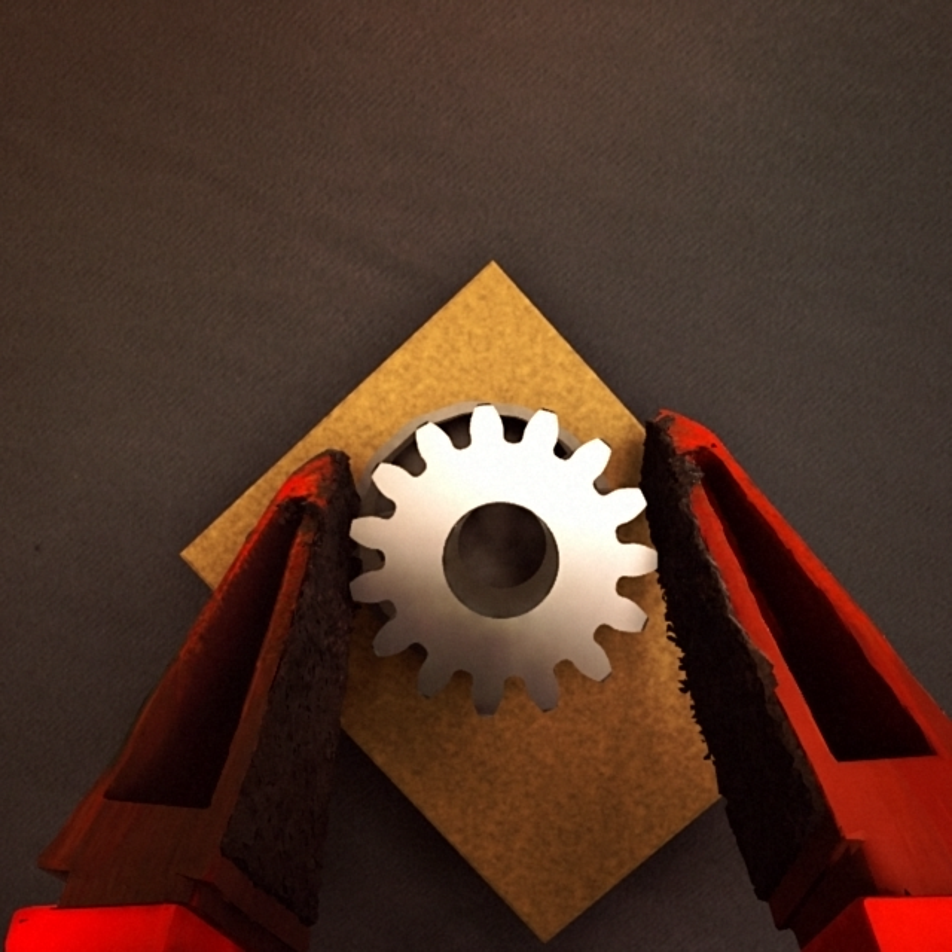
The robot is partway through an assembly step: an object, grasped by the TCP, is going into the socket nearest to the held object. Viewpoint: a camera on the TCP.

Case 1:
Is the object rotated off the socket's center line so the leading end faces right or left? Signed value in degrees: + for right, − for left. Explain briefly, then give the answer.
Leading end at [502, 543]
20 mm back along its center line: [501, 555]
If it were straight, that would be at [503, 568]
The difference has a component of 2.1 px left
At about 7.05 px/mm, that's 2.1 / 7.05 = 0.3 mm
Its tail end leans asin(0.3 / 20) = 1° that way, so its leading end points right
Final answer: +1

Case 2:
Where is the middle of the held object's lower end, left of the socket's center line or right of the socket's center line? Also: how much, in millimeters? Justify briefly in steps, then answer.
Leading end at [502, 543], socket at [481, 537]
Gap along the axis ≈ 2.1 mm
Pushed straight in, it lands at [502, 541]
Its miss has a component of 20.3 px right
Scale that way ≈ 5.73 px/mm
Offset = 20.3 / 5.73 = 3.5 mm
Final answer: 3.5 mm right

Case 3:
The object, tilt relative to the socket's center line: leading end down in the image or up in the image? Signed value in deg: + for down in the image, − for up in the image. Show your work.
Leading end at [502, 543]
20 mm back along its center line: [501, 555]
If it were straight, that would be at [503, 568]
The difference has a component of 12.2 px up in the image
At about 6.96 px/mm, that's 12.2 / 6.96 = 1.8 mm
Its tail end leans asin(1.8 / 20) = 5° that way, so its leading end points down in the image
Final answer: +5

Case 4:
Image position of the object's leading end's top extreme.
[502, 420]

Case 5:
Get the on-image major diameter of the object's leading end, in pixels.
247

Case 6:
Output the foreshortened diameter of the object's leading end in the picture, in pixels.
244

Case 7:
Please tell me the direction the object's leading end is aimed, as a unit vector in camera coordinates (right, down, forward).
[0.05, 0.01, 1.00]

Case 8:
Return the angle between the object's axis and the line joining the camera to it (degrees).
5

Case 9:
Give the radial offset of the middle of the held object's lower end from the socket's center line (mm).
3.6
